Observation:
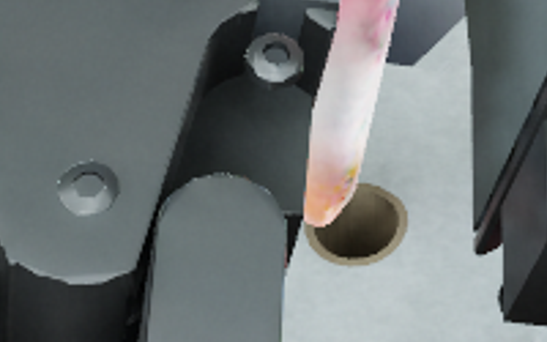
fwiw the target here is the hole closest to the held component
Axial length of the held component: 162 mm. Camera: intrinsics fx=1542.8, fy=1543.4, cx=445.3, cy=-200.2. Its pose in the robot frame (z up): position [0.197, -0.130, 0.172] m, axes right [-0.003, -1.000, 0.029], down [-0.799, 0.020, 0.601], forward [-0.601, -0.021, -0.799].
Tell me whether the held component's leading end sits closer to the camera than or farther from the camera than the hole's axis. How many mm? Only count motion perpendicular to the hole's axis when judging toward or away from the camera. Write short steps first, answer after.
Leading end at (317, 213), hole at (356, 223)
Gap along the axis ≈ 4.8 mm
Pushed straight in, it lands at (319, 239)
Its miss has a component of 12.6 px closer to the camera
Scale that way ≈ 6.98 px/mm
Offset = 12.6 / 6.98 = 1.8 mm
=> 1.8 mm closer
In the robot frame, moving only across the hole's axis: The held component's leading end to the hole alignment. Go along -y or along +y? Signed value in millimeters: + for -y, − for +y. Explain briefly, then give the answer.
Move right ≈ 4.5 mm, along [0.00, -1.00, -0.09]
Move farther from the camera ≈ 1.8 mm, along [0.00, 0.09, -1.00]
y: 4.5 × -1.0 + 1.8 × 0.09 = -4.3 mm
=> +4.3
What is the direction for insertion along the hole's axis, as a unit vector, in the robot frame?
[-1.00, 0.00, 0.00]
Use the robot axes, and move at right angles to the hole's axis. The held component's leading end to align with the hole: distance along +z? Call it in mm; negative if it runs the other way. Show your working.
Move right ≈ 4.5 mm, along [0.00, -1.00, -0.09]
Move farther from the camera ≈ 1.8 mm, along [0.00, 0.09, -1.00]
z: 4.5 × -0.09 + 1.8 × -1.0 = -2.2 mm
=> -2.2
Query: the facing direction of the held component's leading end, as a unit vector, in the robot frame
[-0.97, 0.20, 0.12]
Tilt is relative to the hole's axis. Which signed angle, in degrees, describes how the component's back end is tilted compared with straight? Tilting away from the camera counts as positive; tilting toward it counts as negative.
+6°
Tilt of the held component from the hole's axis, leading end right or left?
left
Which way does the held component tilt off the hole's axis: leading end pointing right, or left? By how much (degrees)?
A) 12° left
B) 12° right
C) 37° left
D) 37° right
A
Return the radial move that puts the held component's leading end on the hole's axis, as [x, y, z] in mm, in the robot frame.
[0.0, -4.3, -2.2]
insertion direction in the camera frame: [0.00, 0.80, 0.60]
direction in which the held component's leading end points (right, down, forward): [-0.19, 0.85, 0.49]
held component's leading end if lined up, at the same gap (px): (354, 197)
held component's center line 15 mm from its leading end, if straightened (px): (309, 125)
